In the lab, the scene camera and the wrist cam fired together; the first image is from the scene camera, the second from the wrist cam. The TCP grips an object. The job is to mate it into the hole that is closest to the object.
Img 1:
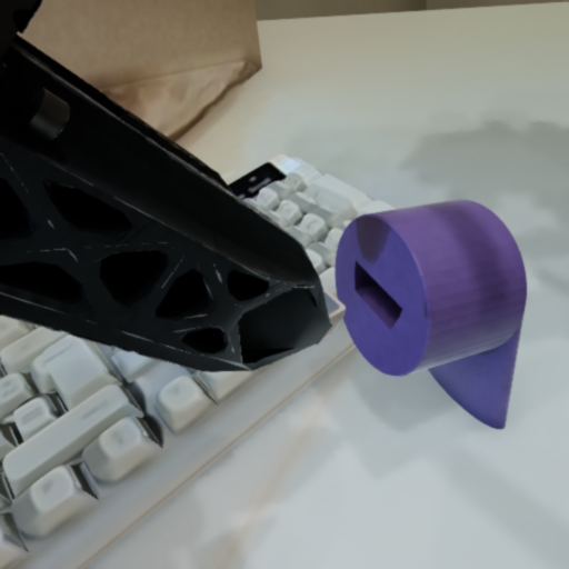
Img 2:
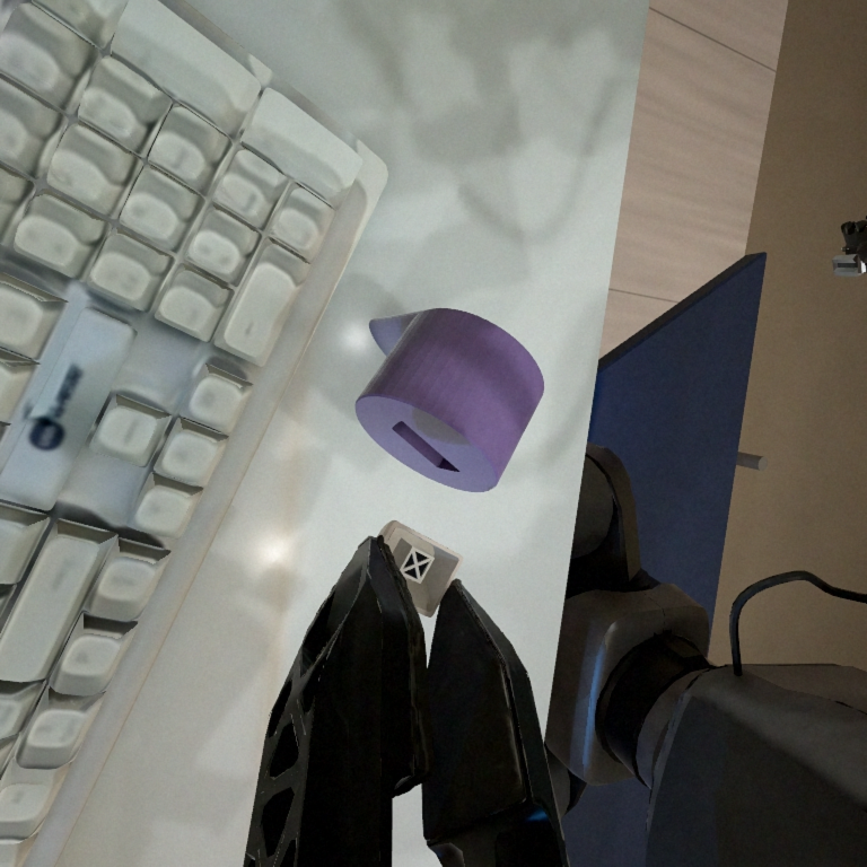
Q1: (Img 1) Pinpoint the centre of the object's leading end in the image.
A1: x=318, y=294

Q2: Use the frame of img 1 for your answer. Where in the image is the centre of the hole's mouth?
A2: x=374, y=296

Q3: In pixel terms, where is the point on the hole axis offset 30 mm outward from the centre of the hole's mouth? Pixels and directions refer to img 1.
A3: x=279, y=318

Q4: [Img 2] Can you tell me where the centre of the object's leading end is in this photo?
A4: x=423, y=534

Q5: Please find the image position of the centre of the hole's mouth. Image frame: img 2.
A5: x=423, y=448

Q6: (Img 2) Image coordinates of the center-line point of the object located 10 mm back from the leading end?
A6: x=404, y=569

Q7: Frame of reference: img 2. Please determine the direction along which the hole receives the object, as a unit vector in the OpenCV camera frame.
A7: [0.48, -0.79, 0.38]

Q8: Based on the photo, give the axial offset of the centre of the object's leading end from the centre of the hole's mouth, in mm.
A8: 23

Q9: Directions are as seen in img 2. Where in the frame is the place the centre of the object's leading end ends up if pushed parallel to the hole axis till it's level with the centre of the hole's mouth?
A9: x=464, y=461

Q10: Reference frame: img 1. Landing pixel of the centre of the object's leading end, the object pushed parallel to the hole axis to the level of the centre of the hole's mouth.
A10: x=397, y=276

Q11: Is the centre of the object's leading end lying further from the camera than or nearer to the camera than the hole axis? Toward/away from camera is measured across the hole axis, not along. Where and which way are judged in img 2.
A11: Nearer

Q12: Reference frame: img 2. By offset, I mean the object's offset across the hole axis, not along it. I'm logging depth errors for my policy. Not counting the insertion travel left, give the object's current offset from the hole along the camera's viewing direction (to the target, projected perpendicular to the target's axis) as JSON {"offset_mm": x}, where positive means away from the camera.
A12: {"offset_mm": -7}

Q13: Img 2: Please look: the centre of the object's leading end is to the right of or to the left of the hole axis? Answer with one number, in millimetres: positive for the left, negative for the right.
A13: -12

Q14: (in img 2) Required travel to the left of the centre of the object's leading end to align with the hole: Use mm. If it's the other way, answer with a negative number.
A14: 12

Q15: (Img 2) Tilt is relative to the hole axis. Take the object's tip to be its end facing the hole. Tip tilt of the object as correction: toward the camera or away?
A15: As correction, the tip should be tilted 14° away from the camera.
